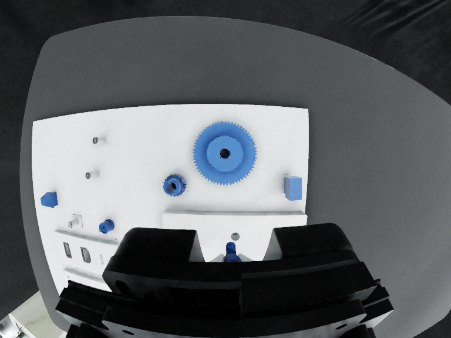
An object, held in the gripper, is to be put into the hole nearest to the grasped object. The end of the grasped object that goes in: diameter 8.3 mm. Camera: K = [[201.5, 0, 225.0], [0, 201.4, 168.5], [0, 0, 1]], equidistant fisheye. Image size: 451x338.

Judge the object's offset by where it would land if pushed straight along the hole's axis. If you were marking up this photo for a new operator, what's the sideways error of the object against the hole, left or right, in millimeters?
Left, 4.9 mm
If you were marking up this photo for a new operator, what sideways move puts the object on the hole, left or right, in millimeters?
Right, 4.9 mm
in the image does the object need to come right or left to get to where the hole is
right
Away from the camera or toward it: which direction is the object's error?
Toward the camera.
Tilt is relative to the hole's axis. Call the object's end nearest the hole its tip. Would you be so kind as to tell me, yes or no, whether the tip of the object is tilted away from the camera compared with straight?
No
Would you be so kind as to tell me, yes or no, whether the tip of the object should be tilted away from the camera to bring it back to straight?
Yes
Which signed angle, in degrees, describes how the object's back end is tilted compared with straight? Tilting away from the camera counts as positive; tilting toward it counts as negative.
+9°
